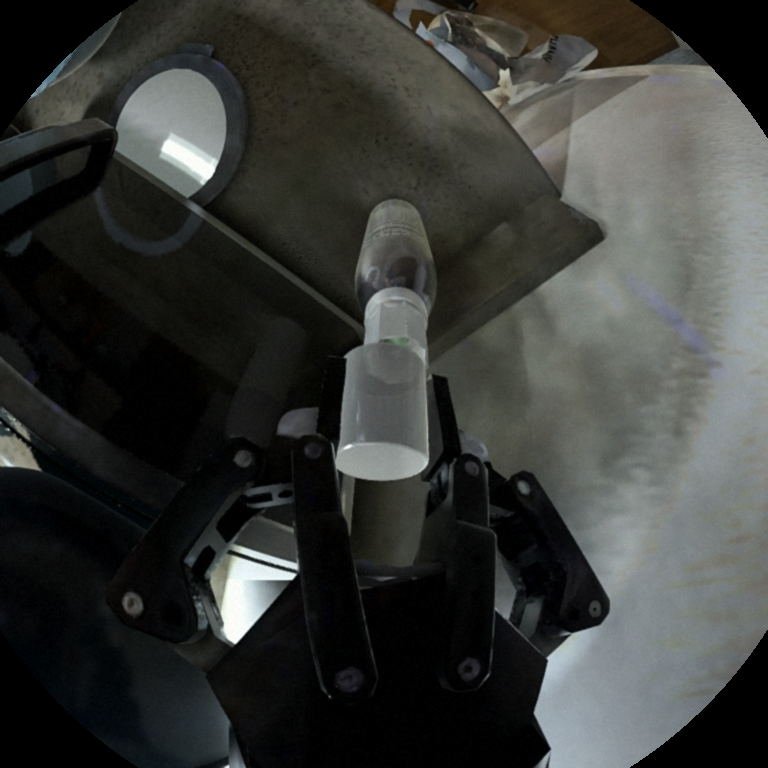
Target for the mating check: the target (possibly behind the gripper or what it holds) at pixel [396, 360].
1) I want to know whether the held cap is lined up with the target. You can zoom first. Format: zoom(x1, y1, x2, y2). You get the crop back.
zoom(240, 250, 490, 500)
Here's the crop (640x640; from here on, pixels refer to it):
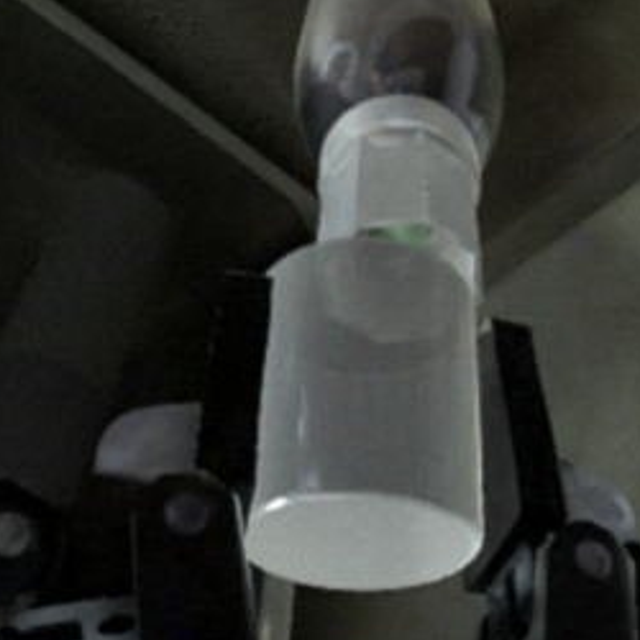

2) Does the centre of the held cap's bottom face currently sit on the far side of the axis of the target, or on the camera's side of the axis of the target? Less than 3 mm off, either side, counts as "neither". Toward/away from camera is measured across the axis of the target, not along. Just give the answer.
neither

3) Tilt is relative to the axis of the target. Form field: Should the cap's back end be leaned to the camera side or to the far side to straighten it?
The back end should be leaned 6.9° to the camera side.

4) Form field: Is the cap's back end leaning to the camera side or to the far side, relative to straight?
The back end leans 6.9° to the far side.
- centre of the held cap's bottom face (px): (364,314)
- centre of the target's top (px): (400,283)
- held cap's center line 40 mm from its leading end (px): (358,544)
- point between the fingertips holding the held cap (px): (364,339)
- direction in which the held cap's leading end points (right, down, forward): [0.02, -0.79, 0.61]
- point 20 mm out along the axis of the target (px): (400,369)
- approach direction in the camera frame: [0.02, -0.71, 0.70]
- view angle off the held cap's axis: 50.4°
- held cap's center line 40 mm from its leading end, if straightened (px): (355,527)
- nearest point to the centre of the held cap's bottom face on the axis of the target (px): (400,320)
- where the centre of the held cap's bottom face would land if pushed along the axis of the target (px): (365,277)
